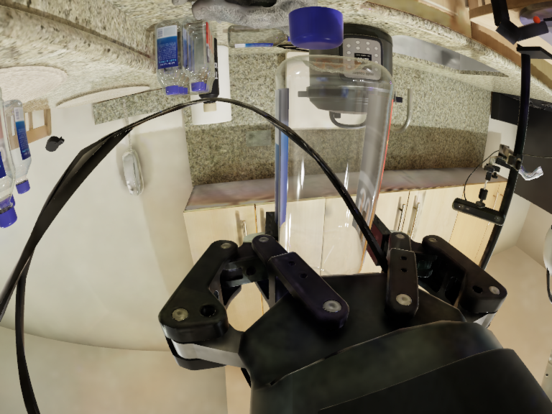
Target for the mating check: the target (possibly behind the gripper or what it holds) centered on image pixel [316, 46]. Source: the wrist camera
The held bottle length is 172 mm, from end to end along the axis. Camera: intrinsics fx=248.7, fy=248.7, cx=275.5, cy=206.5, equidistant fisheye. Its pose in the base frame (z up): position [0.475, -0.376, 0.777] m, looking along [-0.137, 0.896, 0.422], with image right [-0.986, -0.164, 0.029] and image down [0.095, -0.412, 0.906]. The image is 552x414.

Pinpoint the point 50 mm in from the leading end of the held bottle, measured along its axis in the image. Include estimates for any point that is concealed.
[329, 145]

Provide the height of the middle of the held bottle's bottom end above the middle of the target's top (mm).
9 mm

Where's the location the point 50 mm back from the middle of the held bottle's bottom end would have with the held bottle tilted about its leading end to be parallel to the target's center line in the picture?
[333, 147]

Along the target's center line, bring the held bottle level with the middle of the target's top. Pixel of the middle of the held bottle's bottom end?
[333, 43]

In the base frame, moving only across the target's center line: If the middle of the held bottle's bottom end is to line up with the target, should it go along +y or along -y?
+y

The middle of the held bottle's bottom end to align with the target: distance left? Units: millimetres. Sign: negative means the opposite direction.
9

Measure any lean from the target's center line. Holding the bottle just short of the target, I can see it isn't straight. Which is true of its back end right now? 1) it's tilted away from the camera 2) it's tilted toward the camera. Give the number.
1

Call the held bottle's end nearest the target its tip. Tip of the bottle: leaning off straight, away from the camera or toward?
Toward

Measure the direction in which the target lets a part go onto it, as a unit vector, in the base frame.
[0.00, 0.00, -1.00]

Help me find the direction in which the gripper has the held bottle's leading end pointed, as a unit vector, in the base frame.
[-0.02, -0.07, -1.00]

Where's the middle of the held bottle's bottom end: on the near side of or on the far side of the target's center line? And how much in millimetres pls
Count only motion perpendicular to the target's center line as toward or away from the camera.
Can't tell exactly from this view: somewhere between 16 mm to the near side and 3 mm to the near side. I'd look again from closer, or from another side.

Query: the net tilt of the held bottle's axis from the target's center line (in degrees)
4°
